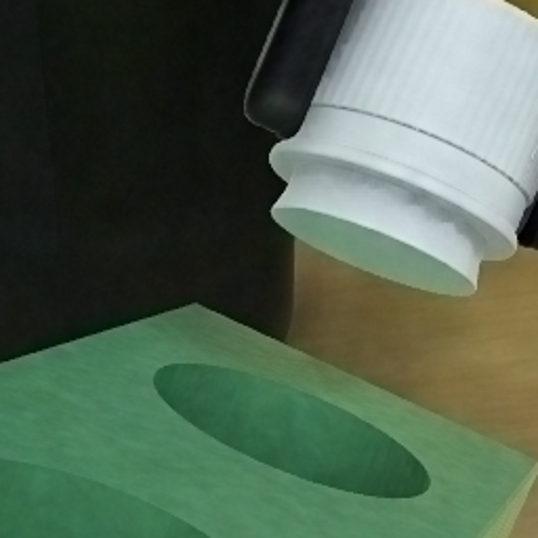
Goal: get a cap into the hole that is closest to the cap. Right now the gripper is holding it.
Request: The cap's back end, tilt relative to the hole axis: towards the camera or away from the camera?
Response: away
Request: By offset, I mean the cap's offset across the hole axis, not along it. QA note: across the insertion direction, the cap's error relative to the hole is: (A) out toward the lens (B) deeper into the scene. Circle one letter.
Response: B
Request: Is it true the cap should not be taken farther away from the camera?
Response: Yes
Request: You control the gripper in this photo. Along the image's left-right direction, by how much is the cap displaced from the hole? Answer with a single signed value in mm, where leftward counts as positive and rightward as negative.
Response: -0.9 mm
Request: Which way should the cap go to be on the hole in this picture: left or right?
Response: left
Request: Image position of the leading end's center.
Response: (371, 253)
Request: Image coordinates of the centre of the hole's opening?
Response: (292, 427)
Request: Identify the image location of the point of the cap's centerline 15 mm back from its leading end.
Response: (419, 134)
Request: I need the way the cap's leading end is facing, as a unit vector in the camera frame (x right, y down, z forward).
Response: [-0.38, 0.93, -0.03]
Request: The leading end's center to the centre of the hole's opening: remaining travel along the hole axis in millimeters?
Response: 19.9 mm
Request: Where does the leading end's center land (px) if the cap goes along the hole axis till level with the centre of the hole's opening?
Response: (309, 405)
